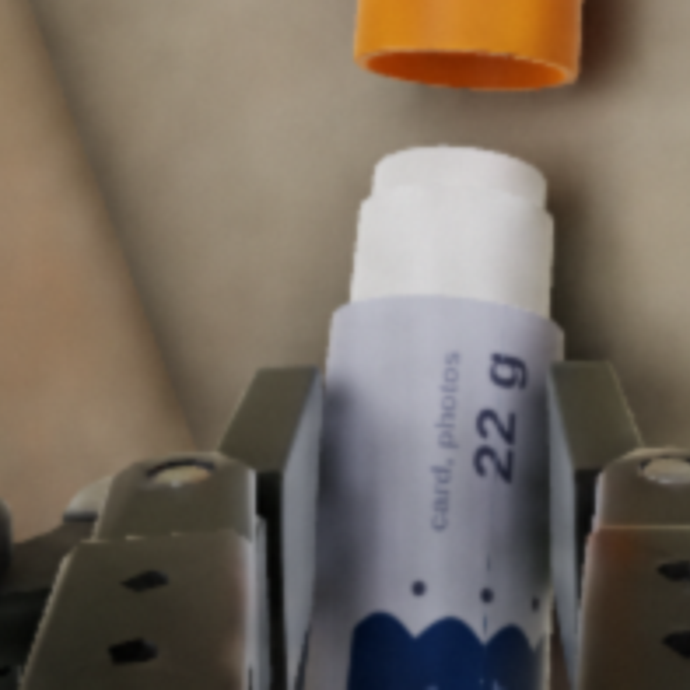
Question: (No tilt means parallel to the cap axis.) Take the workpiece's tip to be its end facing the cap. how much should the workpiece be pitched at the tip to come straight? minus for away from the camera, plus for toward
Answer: +15°
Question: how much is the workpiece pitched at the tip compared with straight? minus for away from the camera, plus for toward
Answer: -15°
